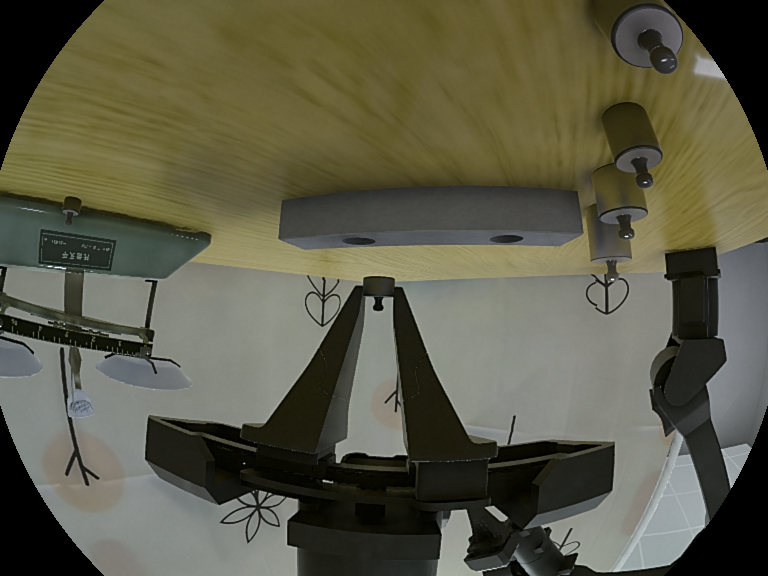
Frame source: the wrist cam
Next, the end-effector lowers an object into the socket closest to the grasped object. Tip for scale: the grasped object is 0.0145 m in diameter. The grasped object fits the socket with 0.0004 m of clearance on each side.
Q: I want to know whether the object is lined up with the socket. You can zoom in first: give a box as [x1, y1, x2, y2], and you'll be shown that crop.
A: [310, 200, 440, 330]
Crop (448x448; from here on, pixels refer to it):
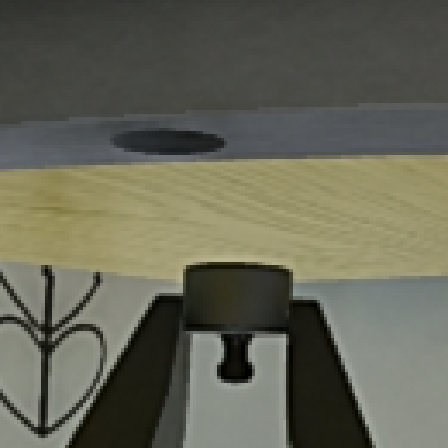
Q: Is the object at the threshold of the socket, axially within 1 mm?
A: No
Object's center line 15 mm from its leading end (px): (234, 382)
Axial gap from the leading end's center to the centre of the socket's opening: 16.4 mm
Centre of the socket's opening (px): (168, 142)
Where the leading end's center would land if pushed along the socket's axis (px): (240, 146)
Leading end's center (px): (238, 268)
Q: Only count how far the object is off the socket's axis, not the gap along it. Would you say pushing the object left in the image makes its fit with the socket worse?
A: No
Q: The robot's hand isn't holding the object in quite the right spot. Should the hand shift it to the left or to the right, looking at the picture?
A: It should shift it to the left.
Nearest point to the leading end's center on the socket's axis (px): (165, 266)
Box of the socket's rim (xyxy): [110, 129, 226, 155]
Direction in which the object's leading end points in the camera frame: [0.03, -1.00, 0.09]
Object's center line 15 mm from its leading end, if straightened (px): (237, 382)
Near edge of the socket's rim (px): (166, 129)
